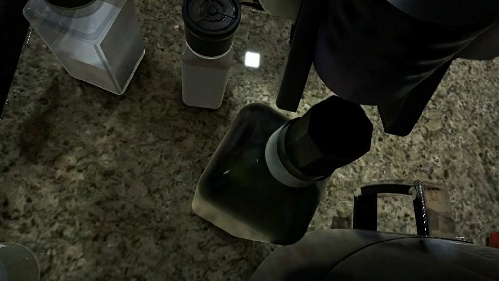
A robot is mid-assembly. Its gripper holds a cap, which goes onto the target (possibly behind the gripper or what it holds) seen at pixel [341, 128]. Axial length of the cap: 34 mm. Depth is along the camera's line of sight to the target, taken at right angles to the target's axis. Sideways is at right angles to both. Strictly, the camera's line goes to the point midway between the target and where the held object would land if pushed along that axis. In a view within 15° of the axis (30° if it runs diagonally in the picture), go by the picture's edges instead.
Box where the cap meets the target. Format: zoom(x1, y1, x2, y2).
zoom(200, 0, 480, 280)
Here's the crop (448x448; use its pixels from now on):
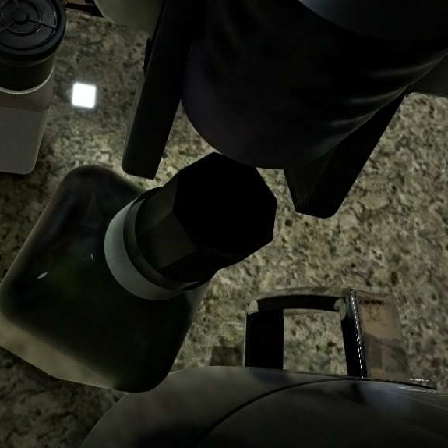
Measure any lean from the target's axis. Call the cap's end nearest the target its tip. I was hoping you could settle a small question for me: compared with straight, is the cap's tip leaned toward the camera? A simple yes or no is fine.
No
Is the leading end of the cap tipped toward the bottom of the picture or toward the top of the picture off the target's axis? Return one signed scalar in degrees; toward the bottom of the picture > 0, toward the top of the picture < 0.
5.9
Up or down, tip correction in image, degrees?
Up 5.9°
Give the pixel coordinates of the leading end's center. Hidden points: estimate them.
[264, 88]
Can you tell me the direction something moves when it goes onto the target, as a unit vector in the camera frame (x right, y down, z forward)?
[-0.19, 0.26, 0.95]
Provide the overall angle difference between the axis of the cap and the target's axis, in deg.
9.0
